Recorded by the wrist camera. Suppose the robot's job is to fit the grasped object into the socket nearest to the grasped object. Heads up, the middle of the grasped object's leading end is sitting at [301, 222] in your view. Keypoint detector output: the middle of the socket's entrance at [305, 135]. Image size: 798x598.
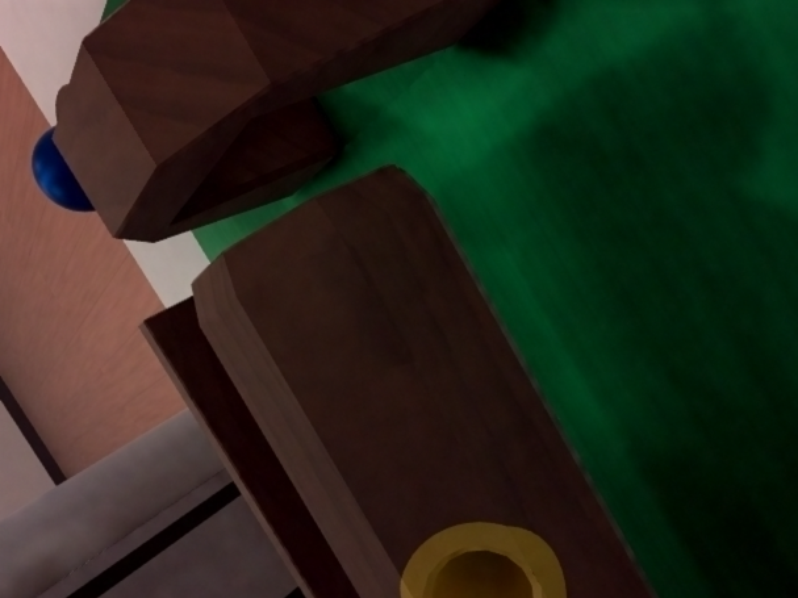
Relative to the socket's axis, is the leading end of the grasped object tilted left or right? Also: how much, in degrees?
right, 1°

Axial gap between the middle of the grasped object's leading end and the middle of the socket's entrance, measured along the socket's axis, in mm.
8.9 mm

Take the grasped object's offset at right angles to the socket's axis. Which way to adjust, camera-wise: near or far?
Far.

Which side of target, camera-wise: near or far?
Near.

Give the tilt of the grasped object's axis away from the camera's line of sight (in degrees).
83°

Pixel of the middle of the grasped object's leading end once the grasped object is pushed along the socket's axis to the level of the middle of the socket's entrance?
[253, 141]

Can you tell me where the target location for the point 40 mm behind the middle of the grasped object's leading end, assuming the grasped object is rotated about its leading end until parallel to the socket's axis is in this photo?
[507, 570]

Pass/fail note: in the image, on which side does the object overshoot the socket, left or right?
Left

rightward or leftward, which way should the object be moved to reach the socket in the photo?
rightward
